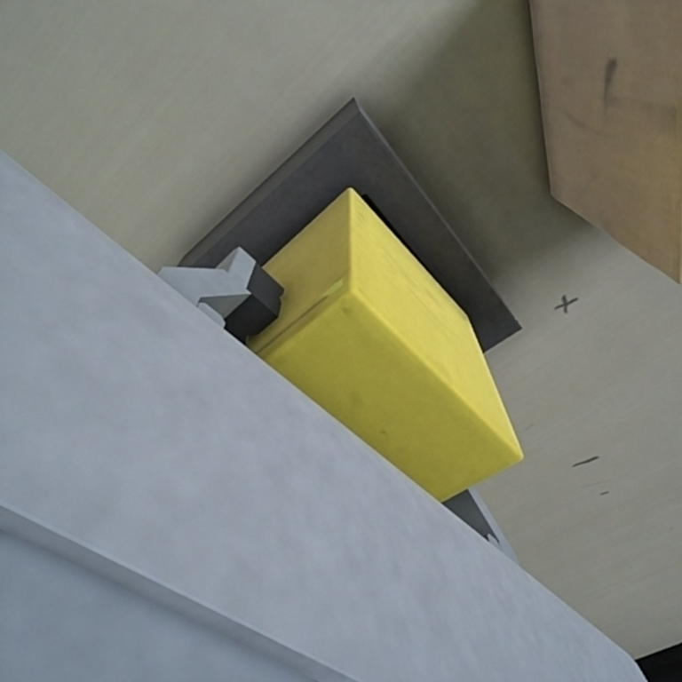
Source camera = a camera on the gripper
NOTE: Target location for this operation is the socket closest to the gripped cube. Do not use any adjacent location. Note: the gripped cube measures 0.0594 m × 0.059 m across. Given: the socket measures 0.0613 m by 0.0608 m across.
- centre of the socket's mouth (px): [351, 316]
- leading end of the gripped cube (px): [343, 311]
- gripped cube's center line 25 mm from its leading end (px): [342, 354]
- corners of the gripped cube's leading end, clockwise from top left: [218, 306], [350, 185], [467, 315], [338, 405]
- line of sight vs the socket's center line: 29.4°
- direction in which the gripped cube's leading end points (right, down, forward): [0.01, -0.56, 0.83]
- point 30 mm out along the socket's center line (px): [355, 365]
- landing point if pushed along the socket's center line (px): [343, 303]
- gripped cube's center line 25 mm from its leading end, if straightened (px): [345, 352]

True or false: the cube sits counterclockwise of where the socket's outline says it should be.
True.

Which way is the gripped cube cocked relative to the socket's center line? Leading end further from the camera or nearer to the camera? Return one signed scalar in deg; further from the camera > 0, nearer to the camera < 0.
-1.5

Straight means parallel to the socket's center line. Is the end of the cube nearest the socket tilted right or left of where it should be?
right

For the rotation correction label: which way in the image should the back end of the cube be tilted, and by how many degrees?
Right, 1.9°

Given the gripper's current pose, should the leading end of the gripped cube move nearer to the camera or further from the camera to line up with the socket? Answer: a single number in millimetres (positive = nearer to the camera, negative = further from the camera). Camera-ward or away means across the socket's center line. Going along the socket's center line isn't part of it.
-5.4
